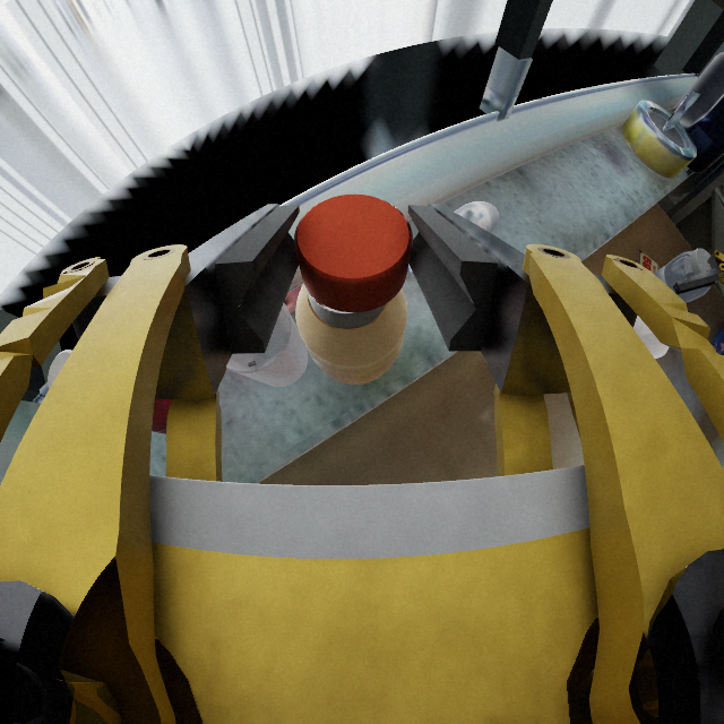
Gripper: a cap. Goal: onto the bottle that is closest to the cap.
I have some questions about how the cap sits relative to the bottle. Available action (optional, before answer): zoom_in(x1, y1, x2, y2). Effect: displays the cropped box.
zoom_in(270, 190, 460, 380)
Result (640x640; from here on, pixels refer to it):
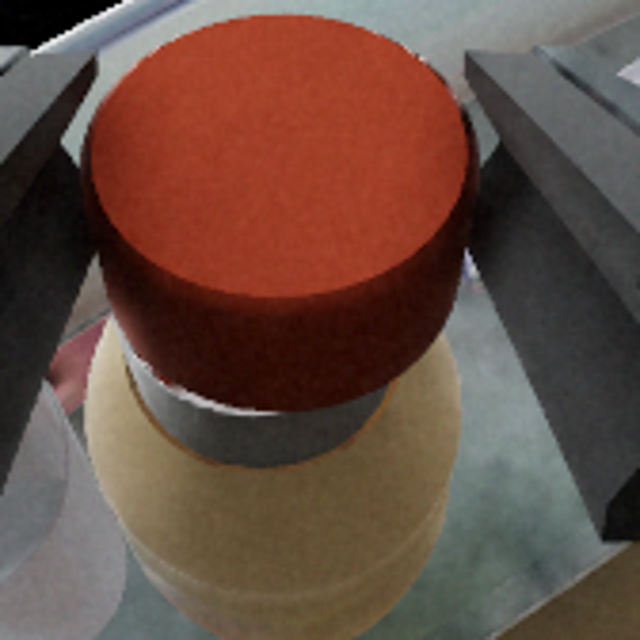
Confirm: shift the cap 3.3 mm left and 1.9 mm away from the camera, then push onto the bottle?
No. Tilt the cap's rear end 8° toward the camera, pivoting on its leading end. Then make that move, and slide it straight on.
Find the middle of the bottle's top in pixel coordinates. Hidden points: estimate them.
(256, 283)
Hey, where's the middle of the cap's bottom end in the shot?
(282, 255)
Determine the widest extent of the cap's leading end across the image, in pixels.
354 px
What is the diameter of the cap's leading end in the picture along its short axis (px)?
287 px
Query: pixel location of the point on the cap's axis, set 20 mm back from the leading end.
(279, 141)
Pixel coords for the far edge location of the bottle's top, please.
(245, 157)
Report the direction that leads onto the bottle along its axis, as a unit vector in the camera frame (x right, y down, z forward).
[0.01, 0.20, 0.98]
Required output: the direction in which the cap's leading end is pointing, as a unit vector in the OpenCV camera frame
[0.00, 0.33, 0.94]
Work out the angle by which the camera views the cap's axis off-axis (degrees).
35°
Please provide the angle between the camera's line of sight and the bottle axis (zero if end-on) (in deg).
26°
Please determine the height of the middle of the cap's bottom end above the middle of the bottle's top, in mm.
10.5 mm
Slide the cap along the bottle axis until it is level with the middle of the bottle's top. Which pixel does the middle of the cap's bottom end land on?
(284, 294)
